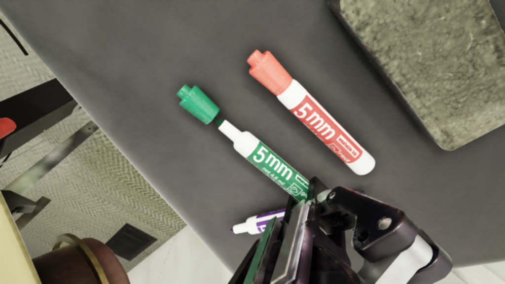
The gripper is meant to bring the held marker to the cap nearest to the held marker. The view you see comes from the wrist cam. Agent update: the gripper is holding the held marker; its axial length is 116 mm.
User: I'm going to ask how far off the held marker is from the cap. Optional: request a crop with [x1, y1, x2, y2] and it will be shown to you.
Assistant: [180, 80, 280, 180]
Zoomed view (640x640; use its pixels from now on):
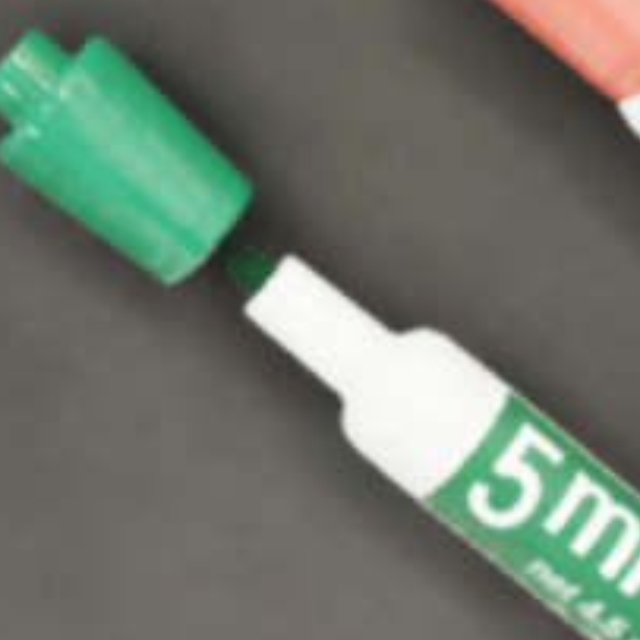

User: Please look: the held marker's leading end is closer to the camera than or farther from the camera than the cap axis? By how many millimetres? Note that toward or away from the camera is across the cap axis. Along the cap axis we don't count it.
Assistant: Can't tell exactly from this view: probably between 11.0 mm closer and 1.0 mm closer. I'd look again from closer, or from another side.

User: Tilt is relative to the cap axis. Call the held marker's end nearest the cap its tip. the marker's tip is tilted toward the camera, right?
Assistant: no

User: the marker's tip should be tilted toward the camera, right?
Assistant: yes
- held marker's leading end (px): (231, 254)
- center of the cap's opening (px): (210, 235)
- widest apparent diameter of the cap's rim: 115 px
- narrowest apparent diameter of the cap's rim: 19 px
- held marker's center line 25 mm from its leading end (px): (396, 389)
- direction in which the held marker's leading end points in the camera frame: [-0.76, -0.63, -0.19]
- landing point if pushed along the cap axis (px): (214, 239)
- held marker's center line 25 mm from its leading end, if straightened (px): (387, 387)
